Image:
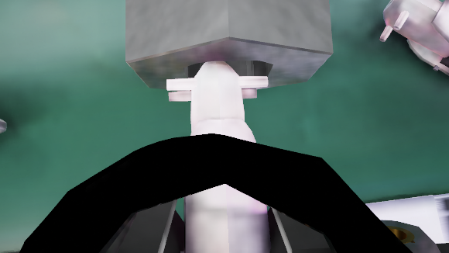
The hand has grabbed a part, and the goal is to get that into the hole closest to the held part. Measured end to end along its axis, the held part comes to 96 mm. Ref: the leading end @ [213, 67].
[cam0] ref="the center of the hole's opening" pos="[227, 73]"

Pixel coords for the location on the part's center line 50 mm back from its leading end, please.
[222, 225]
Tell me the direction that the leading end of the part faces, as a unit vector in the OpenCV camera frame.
[-0.05, -0.99, 0.15]
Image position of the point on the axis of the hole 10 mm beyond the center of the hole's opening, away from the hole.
[228, 100]
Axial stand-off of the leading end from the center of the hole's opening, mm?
2.5 mm
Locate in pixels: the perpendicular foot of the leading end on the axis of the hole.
[227, 80]
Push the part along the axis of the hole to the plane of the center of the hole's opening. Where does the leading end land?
[213, 59]
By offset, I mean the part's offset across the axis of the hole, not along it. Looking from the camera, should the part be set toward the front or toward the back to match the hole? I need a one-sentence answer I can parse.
It should be set toward the back.
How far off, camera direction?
19.3 mm too close to the camera.
